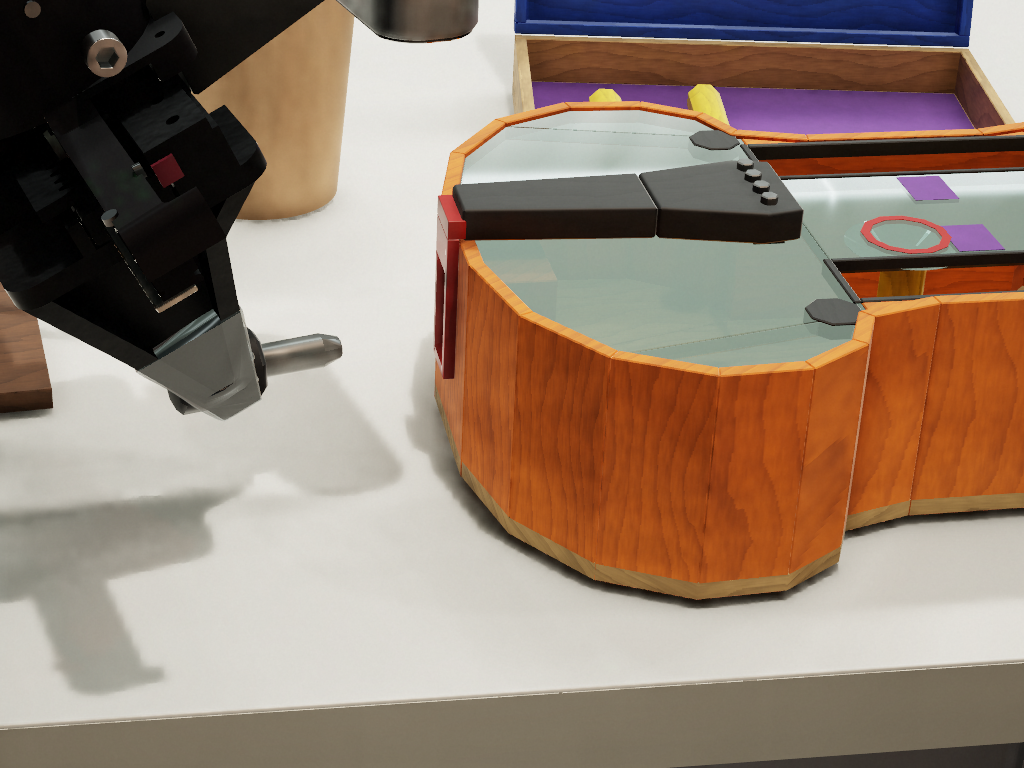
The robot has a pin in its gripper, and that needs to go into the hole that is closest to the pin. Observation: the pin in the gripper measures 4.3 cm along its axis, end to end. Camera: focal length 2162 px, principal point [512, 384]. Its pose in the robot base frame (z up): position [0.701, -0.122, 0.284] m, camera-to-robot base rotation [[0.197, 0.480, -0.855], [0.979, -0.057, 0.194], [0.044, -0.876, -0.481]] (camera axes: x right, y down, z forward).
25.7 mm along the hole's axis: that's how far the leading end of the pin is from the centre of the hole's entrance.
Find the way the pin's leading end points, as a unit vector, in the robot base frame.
[-0.21, 0.98, 0.03]
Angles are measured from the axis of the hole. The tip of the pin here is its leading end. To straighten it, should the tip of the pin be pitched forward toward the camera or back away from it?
The tip should be pitched forward toward the camera.
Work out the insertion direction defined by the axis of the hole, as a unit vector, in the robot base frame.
[0.00, 1.00, 0.00]
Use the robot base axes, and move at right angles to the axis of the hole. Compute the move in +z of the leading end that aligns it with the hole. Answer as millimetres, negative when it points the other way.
6.9
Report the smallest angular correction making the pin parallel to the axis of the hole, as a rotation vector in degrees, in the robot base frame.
[-2, 0, -12]
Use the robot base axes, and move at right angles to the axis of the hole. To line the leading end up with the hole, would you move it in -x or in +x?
-x
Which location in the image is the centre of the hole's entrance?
[439, 309]
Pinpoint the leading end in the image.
[339, 346]
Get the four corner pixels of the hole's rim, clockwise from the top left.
[437, 256], [444, 273], [442, 362], [435, 343]
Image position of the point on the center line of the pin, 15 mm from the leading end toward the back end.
[281, 357]
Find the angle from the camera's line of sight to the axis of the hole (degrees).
80.8
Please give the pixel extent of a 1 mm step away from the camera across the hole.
0.6
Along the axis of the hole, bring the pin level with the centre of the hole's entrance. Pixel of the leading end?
[441, 340]
